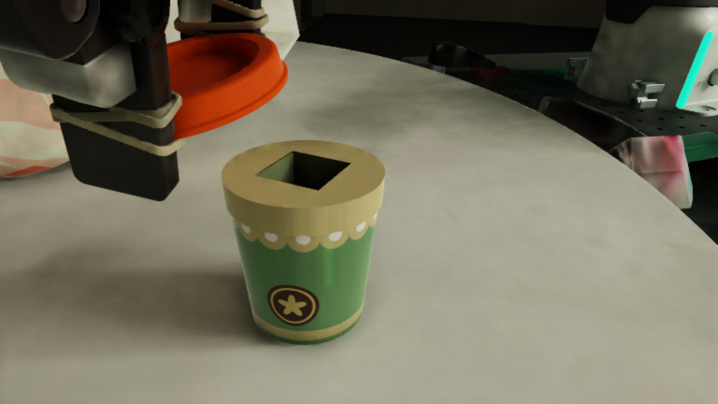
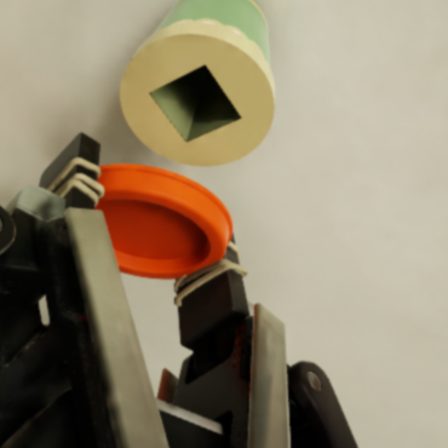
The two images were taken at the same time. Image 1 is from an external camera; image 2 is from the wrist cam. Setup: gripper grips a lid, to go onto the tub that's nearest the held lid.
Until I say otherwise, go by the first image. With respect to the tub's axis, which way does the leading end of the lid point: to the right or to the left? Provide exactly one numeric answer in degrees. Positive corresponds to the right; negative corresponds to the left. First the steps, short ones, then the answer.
Leading end at (189, 94)
10 mm back along its center line: (175, 56)
If it were straight, that would be at (184, 54)
The difference has a component of 8.6 px to the left
At about 4.28 px/mm, that's 8.6 / 4.28 = 2.0 mm
Its tail end leans asin(2.0 / 10) = 12° that way, so its leading end points to the right
Answer: 12
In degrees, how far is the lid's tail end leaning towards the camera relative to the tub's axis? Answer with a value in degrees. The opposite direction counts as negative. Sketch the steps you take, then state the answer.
Leading end at (189, 94)
10 mm back along its center line: (175, 56)
If it were straight, that would be at (184, 54)
The difference has a component of 0.9 px nearer to the camera
At about 0.93 px/mm, that's 0.9 / 0.93 = 1.0 mm
Its tail end leans asin(1.0 / 10) = 6° that way, so its leading end points further from the camera
Answer: 6
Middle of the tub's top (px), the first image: (304, 169)
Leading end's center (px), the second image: (146, 217)
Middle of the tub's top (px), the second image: (195, 105)
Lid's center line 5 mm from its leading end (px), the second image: (142, 232)
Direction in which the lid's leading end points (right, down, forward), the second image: [0.17, -0.76, 0.63]
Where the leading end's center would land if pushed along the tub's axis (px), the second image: (161, 170)
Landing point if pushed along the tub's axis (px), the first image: (200, 173)
